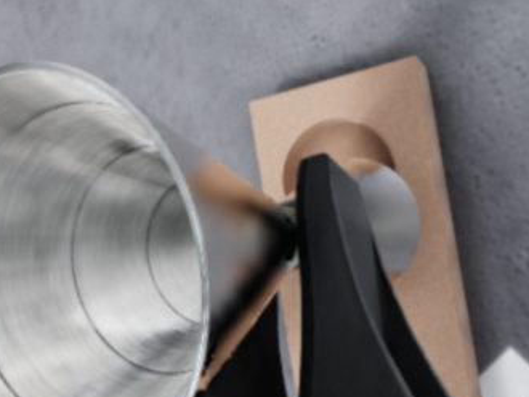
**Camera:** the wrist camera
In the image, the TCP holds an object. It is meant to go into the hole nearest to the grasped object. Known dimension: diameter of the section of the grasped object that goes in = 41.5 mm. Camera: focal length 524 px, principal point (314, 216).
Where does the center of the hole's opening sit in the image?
(336, 178)
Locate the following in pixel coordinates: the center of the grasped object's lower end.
(352, 225)
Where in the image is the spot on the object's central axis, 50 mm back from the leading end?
(281, 238)
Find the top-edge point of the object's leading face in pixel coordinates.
(348, 157)
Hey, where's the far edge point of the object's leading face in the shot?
(291, 228)
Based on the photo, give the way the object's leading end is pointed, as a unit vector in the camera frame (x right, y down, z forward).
[0.38, -0.04, 0.92]
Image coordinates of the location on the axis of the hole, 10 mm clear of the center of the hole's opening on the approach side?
(327, 178)
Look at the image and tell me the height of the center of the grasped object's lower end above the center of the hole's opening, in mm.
33.4 mm
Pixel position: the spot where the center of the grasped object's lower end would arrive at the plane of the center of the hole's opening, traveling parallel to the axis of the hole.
(381, 219)
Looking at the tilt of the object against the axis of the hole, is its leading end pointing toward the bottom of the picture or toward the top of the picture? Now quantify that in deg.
Down, 0.7°
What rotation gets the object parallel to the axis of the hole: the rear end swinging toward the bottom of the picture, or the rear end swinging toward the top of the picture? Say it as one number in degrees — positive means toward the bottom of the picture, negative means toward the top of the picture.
+0.7
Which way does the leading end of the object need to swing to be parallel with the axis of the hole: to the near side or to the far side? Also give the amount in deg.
0.0°
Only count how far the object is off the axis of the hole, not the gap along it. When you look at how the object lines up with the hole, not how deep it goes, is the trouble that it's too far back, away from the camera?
No
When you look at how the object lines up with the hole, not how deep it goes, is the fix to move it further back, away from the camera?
Yes
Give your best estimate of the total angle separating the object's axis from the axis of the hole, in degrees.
0.7°
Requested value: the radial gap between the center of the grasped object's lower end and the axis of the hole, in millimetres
22.9 mm
